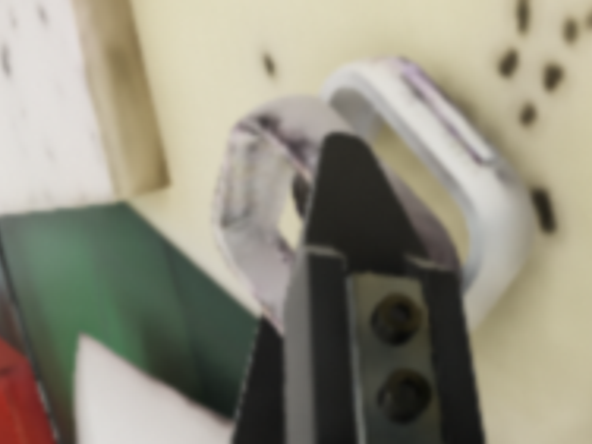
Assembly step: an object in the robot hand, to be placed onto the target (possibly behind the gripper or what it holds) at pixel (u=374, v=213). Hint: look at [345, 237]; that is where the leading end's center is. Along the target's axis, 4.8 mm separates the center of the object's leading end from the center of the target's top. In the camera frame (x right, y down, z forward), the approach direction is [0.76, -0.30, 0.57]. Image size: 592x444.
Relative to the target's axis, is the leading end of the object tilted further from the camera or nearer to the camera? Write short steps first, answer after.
If it were straight, the object would be seen about 56° from end-on
It's seen about 55° from end-on
Its back end leans 56 - 55 = 1° nearer to the camera, so its leading end points further from the camera
=> further
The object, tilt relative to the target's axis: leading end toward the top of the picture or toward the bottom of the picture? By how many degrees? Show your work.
Leading end at [345, 237]
10 mm back along its center line: [303, 259]
If it were straight, that would be at [300, 253]
The difference has a component of 6.7 px toward the bottom of the picture
At about 5.73 px/mm, that's 6.7 / 5.73 = 1.2 mm
Its back end leans asin(1.2 / 10) = 7° that way, so its leading end points toward the top of the picture
=> 7° up
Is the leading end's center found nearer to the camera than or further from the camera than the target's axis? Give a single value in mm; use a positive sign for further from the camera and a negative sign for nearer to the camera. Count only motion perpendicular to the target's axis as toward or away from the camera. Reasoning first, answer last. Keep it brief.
Leading end at [345, 237], target at [374, 213]
Gap along the axis ≈ 4.8 mm
Pushed straight on, it lands at [365, 230]
Its miss has a component of 13.9 px further from the camera
Scale that way ≈ 3.24 px/mm
Offset = 13.9 / 3.24 = 4.3 mm
=> +4.3
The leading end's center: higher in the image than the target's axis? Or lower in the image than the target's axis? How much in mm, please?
2.5 mm lower
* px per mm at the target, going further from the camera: 3.3
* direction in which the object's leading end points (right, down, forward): [0.71, -0.41, 0.58]
